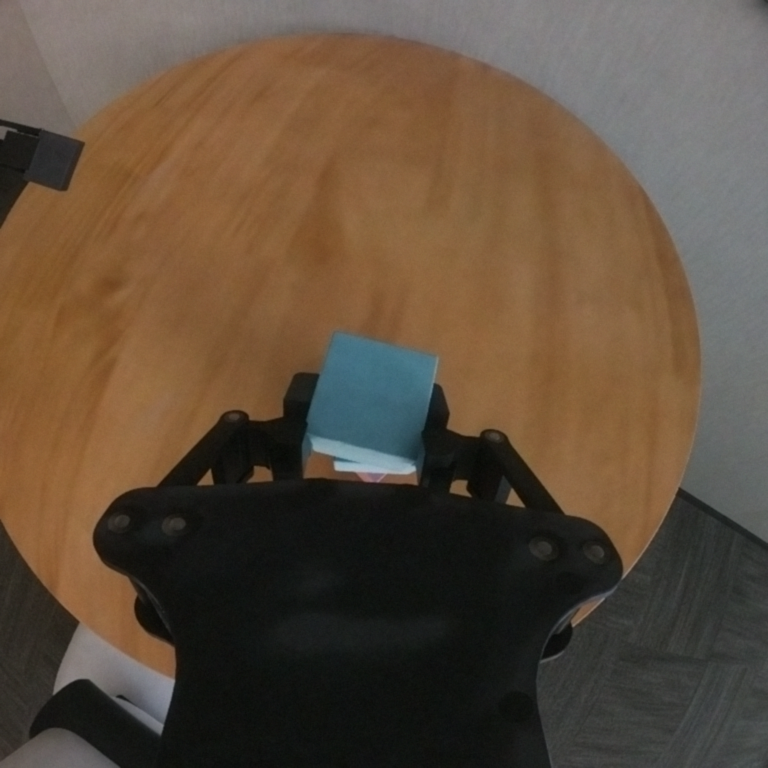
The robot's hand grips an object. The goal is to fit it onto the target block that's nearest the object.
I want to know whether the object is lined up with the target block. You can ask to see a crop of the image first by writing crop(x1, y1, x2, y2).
crop(220, 330, 420, 530)
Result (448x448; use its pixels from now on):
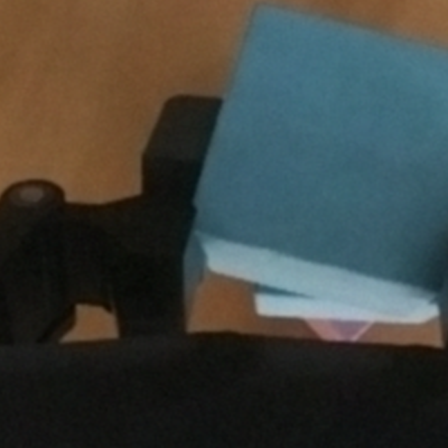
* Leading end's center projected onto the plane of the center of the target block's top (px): (331, 201)
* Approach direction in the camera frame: [-0.11, 0.31, 0.95]
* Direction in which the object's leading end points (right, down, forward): [-0.08, 0.31, 0.95]
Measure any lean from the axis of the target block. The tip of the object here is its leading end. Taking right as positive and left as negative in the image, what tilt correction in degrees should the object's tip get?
-2°
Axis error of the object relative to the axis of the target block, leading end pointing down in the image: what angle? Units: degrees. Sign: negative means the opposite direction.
0
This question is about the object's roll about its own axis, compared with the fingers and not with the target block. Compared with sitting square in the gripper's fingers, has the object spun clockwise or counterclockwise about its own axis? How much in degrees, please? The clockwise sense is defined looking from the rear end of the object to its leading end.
10° clockwise
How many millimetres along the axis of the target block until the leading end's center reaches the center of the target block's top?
Unclear when looking along the axis: about 0 to 10 mm. A look from the side would help.
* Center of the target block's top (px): (360, 203)
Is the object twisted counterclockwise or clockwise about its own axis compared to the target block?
Clockwise
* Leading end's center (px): (332, 199)
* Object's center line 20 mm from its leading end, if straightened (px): (344, 164)
